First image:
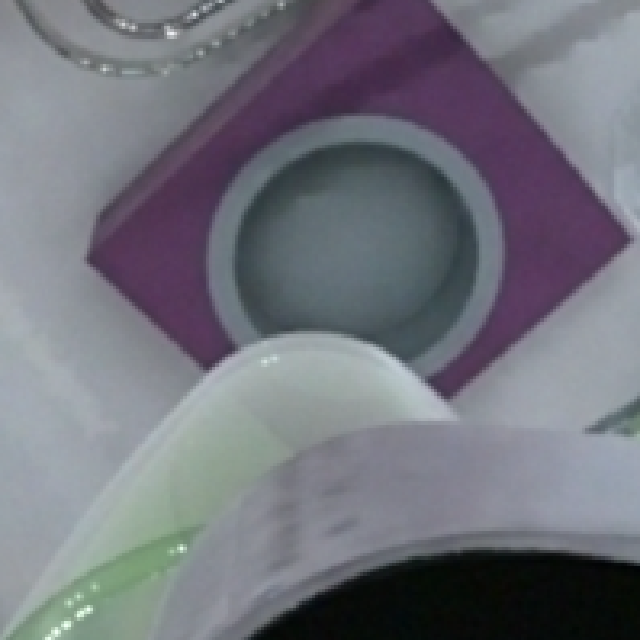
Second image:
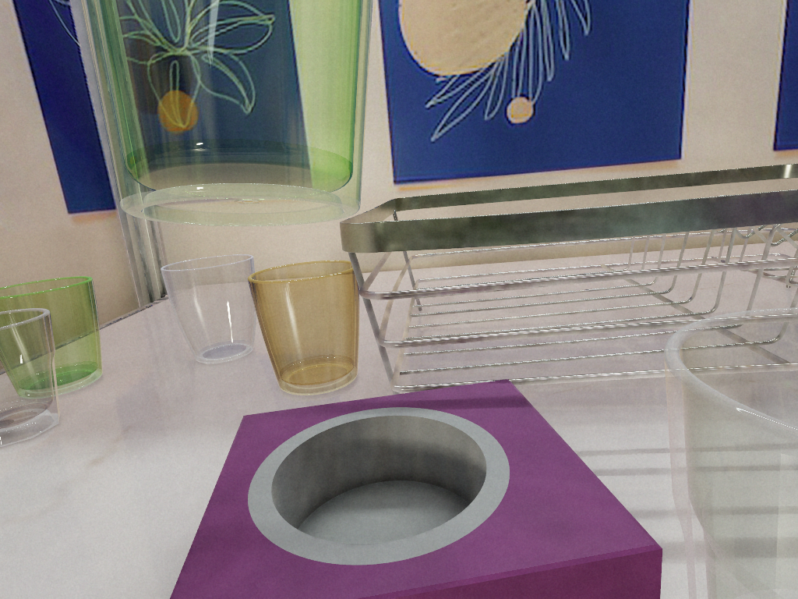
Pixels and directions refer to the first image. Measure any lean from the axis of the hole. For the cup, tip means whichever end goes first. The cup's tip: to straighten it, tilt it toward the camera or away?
Toward, by 11°.
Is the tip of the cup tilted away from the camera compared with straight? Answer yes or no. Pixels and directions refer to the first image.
yes
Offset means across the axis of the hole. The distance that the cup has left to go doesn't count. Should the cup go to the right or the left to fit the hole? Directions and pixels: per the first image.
It should go to the right.
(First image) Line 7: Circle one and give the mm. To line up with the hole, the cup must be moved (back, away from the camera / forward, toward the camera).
Forward, toward the camera, 13 mm
